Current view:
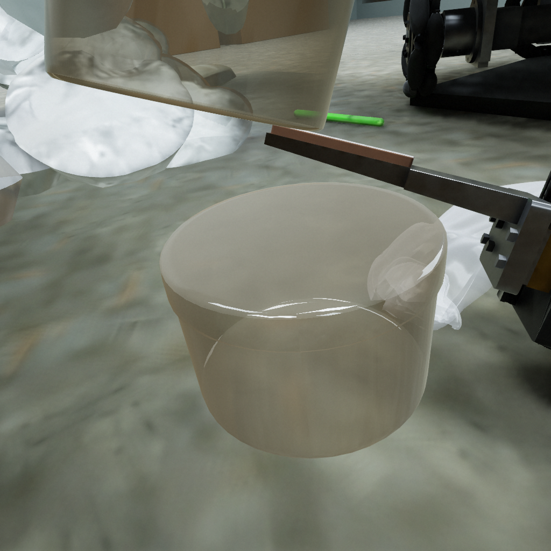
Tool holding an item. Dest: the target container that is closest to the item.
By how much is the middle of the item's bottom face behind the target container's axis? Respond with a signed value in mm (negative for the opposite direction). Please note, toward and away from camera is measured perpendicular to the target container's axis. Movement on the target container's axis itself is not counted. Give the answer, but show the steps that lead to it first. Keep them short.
Bottom at (193, 106), target container at (298, 230)
Gap along the axis ≈ 39.1 mm
Pushed straight on, it lands at (214, 211)
Its miss has a component of 30.6 px away from the viewer
Scale that way ≈ 1.12 px/mm
Offset = 30.6 / 1.12 = 27.3 mm
So: 27.3
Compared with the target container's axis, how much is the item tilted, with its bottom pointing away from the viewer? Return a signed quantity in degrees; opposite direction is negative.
-10
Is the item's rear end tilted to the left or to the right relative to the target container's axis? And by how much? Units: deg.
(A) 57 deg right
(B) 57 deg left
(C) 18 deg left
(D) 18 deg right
D
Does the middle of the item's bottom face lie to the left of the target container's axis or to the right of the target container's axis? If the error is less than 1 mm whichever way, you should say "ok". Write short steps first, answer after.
Bottom at (193, 106), target container at (298, 230)
Gap along the axis ≈ 39.1 mm
Pushed straight on, it lands at (214, 211)
Its miss has a component of 79.1 px to the left
Scale that way ≈ 2.75 px/mm
Offset = 79.1 / 2.75 = 28.8 mm
So: Left
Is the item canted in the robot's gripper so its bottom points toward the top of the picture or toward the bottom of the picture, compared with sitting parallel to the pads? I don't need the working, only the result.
Down
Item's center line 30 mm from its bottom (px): (205, 7)
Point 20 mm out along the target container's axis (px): (292, 173)
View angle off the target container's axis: 64 deg
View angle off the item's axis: 89 deg
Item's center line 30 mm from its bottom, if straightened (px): (173, 3)
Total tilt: 21 deg
